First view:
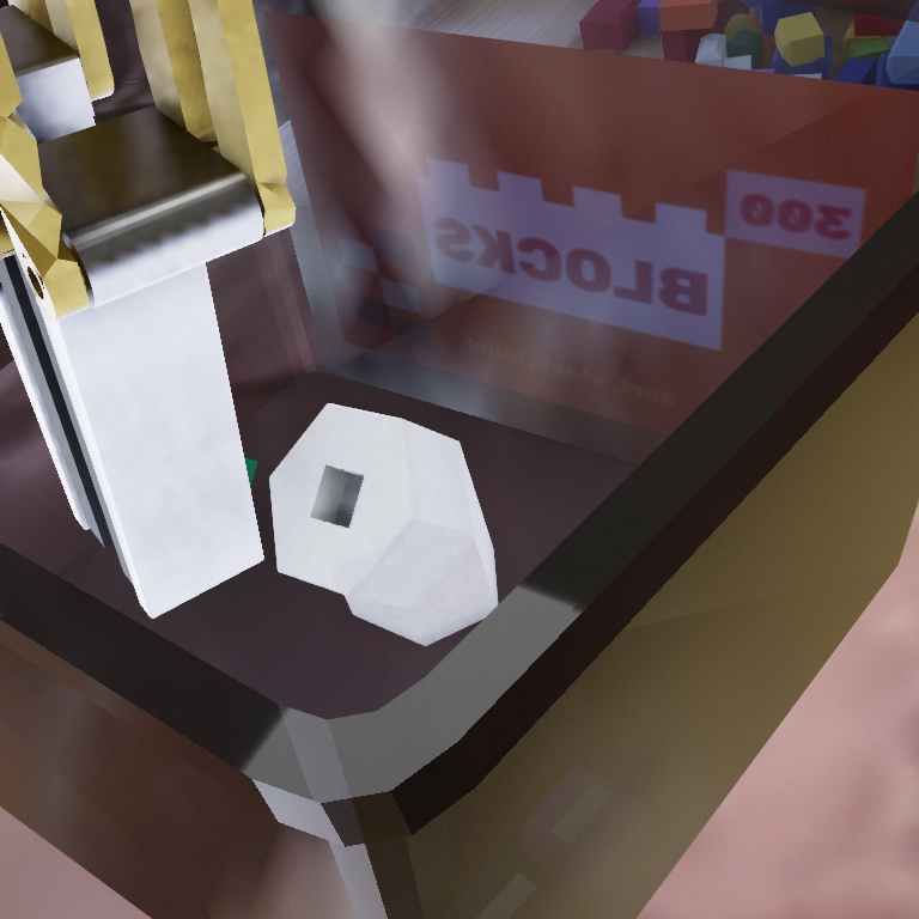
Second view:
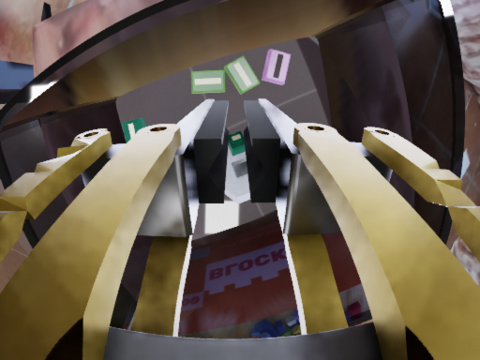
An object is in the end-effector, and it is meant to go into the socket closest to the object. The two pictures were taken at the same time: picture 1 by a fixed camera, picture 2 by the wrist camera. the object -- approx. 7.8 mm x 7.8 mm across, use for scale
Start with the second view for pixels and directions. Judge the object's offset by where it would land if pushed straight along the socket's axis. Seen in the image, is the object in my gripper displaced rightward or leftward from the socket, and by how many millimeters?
Leftward, 2 mm
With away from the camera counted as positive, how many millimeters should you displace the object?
-2 mm
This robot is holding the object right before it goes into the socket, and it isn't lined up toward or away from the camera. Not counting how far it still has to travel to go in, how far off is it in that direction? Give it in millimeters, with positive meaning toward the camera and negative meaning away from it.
-2 mm
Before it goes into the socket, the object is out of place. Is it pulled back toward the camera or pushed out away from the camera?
Pushed out
